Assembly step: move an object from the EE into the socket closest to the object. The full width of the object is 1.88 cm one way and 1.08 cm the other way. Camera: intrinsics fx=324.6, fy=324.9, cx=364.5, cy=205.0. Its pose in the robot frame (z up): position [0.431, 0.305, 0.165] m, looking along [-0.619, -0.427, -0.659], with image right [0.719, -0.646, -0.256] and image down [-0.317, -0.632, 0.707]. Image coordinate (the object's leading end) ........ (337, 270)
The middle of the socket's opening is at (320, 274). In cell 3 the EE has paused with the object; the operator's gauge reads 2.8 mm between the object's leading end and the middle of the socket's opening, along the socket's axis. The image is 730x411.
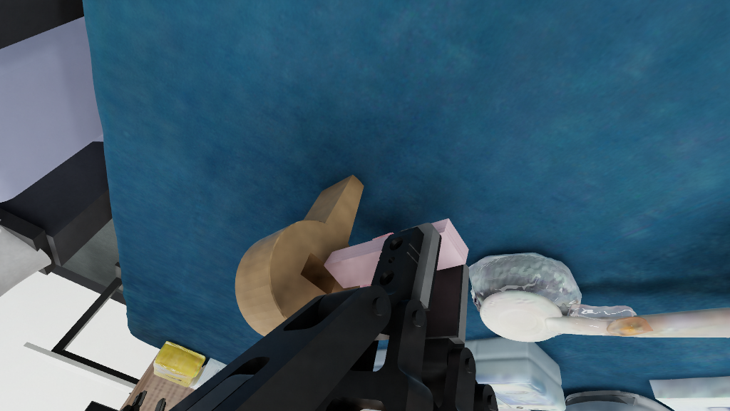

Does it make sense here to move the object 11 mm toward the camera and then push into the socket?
Not yet. Tilt the object's tail end 2 degrees up in the image, pivoting on its leading end. Roll it 10 degrees counterclockwise, as seen from its tail end. Then make that move, and slide it straight in.
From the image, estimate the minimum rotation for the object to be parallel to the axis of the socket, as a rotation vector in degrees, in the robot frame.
[0, 1, 2]
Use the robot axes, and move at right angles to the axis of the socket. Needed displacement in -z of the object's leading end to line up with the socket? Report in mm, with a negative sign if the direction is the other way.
-7
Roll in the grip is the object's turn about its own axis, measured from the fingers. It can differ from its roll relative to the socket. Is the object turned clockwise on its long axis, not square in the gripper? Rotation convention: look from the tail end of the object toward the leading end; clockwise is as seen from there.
Yes
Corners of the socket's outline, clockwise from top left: (310, 252), (338, 274), (330, 296), (300, 274)
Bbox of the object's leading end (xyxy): [323, 251, 351, 288]
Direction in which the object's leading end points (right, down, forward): [-0.73, 0.28, 0.62]
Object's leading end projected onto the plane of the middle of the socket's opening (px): (334, 270)
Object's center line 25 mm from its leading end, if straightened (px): (369, 260)
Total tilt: 2 degrees
